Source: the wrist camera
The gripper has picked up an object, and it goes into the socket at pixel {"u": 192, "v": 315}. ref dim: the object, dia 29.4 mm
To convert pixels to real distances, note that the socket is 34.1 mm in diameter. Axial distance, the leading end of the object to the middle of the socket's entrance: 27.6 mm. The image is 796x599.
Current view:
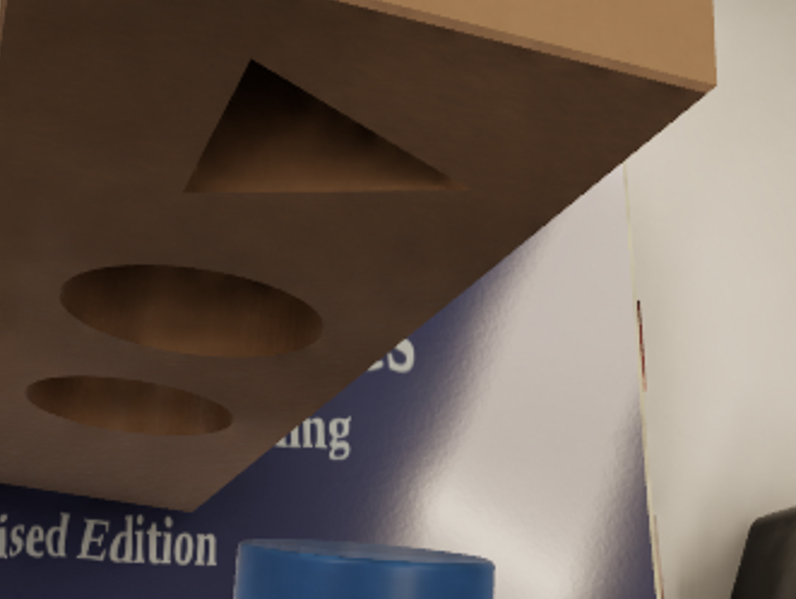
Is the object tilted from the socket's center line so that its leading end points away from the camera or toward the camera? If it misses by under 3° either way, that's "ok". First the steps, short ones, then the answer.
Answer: If it were straight, the object would be seen about 81° from end-on
It's seen about 93° from end-on
Its back end leans 93 - 81 = 12° away from the camera, so its leading end points toward the camera
Final answer: toward
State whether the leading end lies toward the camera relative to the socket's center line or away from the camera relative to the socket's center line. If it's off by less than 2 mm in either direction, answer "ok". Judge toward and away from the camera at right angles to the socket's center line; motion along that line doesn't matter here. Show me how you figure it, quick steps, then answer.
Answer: Leading end at (366, 550), socket at (192, 315)
Gap along the axis ≈ 27.6 mm
Pushed straight in, it lands at (384, 321)
Its miss has a component of 15.4 px toward the camera
Scale that way ≈ 2.58 px/mm
Offset = 15.4 / 2.58 = 6.0 mm
Final answer: toward
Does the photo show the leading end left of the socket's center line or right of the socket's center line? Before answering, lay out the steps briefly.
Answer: Leading end at (366, 550), socket at (192, 315)
Gap along the axis ≈ 27.6 mm
Pushed straight in, it lands at (384, 321)
Its miss has a component of 191.9 px right
Scale that way ≈ 7.91 px/mm
Offset = 191.9 / 7.91 = 24.3 mm
Final answer: right
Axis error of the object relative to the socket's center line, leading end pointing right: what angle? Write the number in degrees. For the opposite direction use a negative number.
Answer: -2
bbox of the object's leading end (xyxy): [239, 538, 494, 563]
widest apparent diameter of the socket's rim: 268 px
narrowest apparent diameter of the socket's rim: 85 px
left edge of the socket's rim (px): (59, 300)
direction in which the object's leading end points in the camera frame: [0.07, -0.97, 0.25]
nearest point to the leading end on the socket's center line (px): (158, 536)
